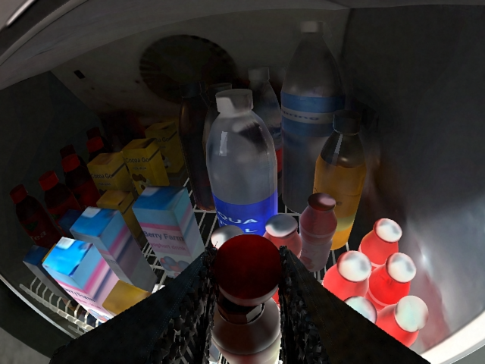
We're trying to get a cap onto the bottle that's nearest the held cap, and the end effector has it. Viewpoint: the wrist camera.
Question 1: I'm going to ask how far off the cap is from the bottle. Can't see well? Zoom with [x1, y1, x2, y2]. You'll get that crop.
[190, 230, 300, 340]
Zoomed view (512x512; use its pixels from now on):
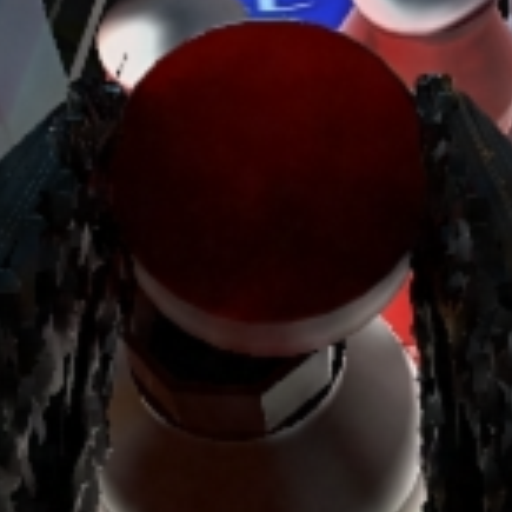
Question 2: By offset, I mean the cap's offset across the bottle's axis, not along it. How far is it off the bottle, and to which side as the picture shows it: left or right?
7 mm to the right
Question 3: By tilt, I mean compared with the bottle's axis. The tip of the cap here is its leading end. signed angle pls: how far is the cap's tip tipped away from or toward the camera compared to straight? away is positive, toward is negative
+19°
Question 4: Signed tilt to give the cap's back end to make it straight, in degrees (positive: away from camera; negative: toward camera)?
+19°
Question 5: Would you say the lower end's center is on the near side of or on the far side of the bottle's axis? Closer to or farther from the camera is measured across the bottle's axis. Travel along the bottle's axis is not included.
Far side
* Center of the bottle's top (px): (224, 300)
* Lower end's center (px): (272, 206)
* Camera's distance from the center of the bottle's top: 12.4 cm
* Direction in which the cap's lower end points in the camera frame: [0.04, 0.61, 0.79]
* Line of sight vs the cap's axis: 14°
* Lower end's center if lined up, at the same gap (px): (208, 227)
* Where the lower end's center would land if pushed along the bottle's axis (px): (282, 280)
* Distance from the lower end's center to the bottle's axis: 7 mm
